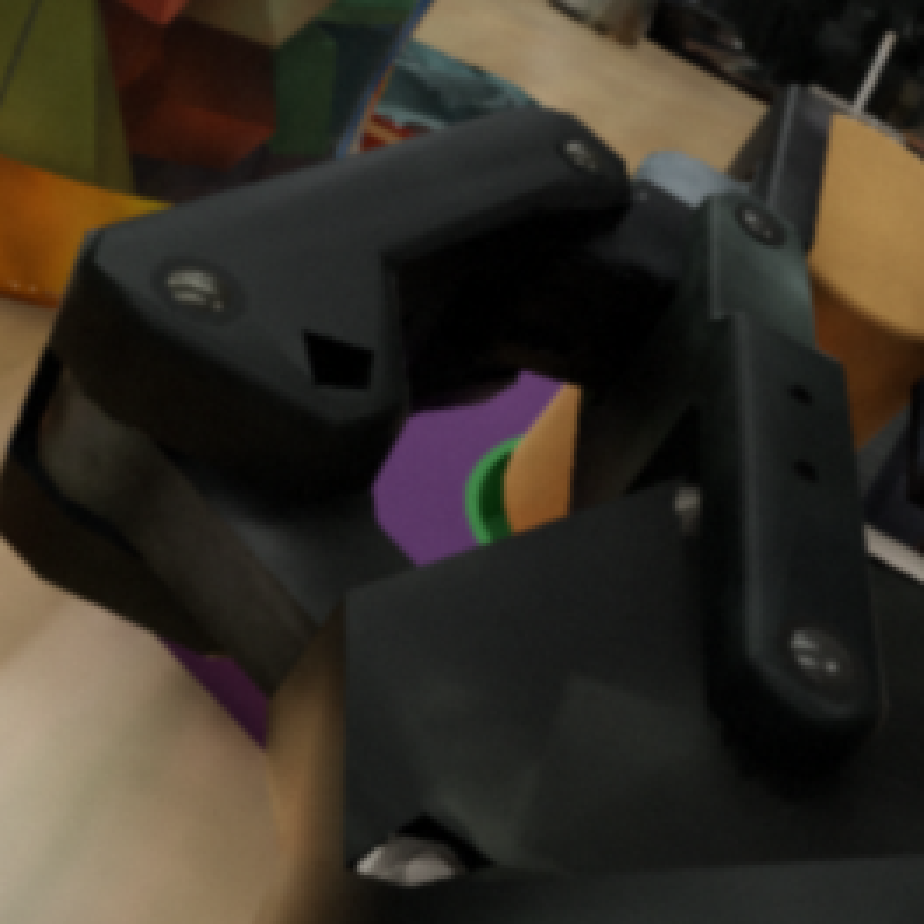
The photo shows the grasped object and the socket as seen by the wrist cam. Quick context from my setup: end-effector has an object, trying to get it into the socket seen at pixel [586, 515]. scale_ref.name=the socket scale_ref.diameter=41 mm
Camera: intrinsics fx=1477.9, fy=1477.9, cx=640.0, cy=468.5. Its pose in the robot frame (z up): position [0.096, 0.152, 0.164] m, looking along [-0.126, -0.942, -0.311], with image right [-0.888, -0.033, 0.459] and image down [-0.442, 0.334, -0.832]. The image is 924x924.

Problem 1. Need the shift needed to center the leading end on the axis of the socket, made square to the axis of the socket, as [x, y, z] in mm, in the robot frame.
[3.7, -24.1, 9.1]
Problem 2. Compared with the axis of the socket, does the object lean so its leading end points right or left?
Left
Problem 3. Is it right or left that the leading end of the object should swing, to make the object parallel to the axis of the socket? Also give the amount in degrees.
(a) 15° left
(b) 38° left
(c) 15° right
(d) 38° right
c
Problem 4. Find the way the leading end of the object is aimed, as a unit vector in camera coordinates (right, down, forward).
[-0.48, 0.53, 0.70]
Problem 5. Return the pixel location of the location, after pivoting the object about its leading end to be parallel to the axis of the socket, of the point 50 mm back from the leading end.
(695, 275)
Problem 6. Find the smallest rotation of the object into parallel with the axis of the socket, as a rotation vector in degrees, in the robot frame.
[6, 14, -7]
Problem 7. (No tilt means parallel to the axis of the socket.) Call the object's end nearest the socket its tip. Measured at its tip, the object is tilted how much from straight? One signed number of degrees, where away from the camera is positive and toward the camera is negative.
+6°
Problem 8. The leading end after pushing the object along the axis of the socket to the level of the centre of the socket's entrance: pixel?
(572, 618)
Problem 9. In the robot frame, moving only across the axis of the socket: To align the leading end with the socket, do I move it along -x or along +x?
+x
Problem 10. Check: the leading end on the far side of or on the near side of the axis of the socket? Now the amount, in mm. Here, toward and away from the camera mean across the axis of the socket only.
Near side, 26 mm
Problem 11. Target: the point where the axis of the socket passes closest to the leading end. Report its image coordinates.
(619, 418)
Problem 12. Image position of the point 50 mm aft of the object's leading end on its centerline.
(773, 338)
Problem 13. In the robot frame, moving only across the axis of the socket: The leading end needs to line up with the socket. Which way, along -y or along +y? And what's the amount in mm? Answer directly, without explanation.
-y, 24 mm
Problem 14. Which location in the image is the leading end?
(607, 520)
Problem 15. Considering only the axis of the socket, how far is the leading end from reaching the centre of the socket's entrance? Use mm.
25 mm
